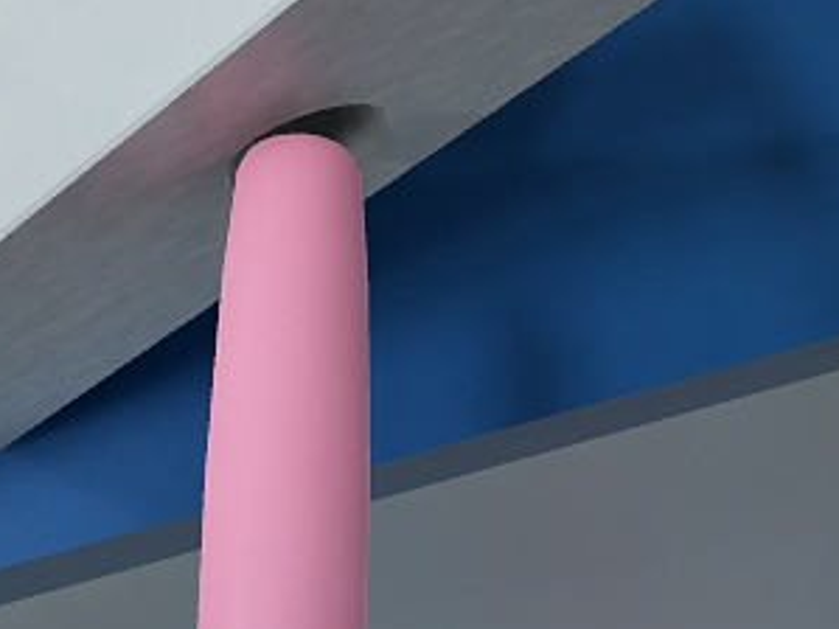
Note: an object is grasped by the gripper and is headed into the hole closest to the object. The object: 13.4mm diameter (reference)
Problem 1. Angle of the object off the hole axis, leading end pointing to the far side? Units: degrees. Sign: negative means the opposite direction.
12
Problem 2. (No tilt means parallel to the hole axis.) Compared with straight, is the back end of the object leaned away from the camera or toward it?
Toward the camera
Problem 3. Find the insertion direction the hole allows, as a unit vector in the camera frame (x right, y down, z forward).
[-0.33, -0.82, 0.46]
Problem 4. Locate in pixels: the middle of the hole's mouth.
(309, 150)
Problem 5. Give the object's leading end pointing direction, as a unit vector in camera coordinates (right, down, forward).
[0.02, -0.79, 0.61]
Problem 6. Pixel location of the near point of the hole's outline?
(297, 117)
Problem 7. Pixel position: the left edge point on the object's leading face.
(239, 167)
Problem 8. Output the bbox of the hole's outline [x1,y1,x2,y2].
[224, 104, 393, 193]
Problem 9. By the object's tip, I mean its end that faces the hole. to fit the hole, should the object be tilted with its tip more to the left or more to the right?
left
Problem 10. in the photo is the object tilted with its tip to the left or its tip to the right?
right
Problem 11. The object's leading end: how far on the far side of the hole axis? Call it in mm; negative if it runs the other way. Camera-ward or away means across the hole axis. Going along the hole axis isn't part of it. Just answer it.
-7.9
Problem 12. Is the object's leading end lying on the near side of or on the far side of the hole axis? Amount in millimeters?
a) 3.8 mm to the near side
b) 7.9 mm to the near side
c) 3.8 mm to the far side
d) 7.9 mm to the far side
b
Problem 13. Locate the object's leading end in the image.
(299, 163)
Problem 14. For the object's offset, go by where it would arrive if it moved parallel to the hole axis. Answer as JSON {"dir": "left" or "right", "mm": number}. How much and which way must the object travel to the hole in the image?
{"dir": "right", "mm": 1.4}
